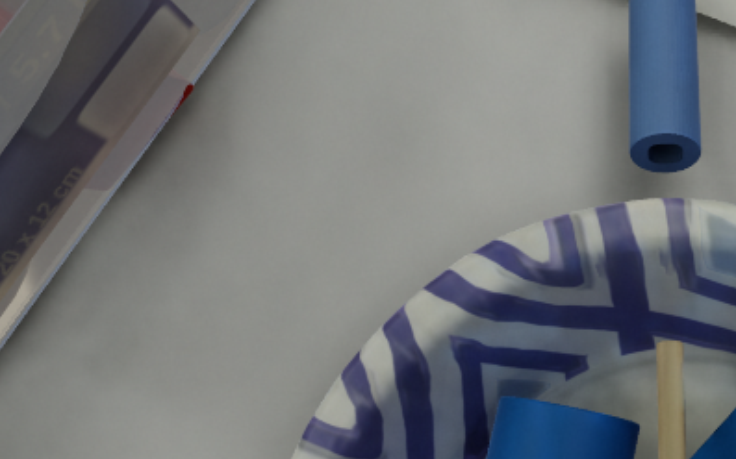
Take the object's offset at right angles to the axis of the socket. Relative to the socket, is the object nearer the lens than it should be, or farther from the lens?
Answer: Farther
